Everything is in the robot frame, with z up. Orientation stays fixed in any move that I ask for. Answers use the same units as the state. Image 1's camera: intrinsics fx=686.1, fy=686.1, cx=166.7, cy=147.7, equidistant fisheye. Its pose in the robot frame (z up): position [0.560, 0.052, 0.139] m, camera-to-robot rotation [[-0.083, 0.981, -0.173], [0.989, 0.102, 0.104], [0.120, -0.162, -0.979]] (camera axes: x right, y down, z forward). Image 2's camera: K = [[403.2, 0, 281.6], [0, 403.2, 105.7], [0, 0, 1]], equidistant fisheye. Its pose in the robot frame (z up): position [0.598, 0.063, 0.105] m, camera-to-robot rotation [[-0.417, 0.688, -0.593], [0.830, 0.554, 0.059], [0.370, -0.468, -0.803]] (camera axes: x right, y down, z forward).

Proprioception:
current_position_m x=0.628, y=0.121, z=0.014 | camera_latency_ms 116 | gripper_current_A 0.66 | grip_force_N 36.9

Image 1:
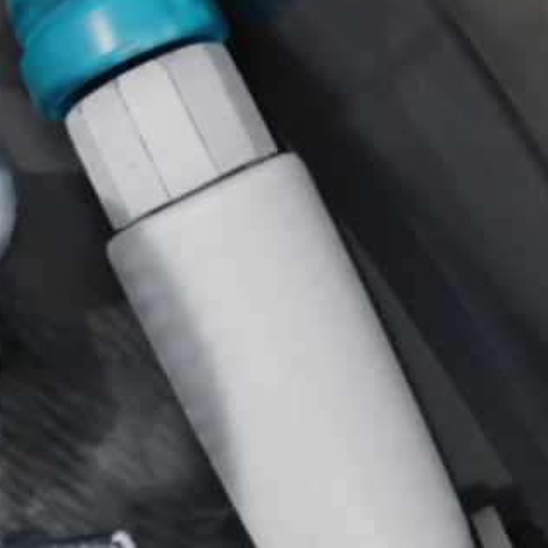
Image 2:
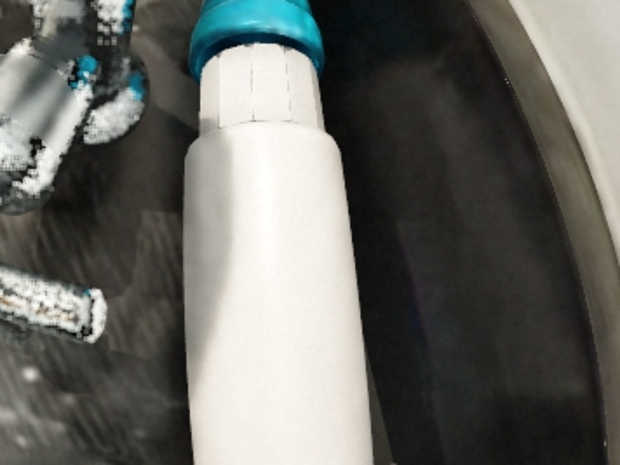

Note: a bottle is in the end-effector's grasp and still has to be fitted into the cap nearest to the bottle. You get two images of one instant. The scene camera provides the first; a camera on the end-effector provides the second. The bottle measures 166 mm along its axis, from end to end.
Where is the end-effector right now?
x=0.628, y=0.121, z=0.014
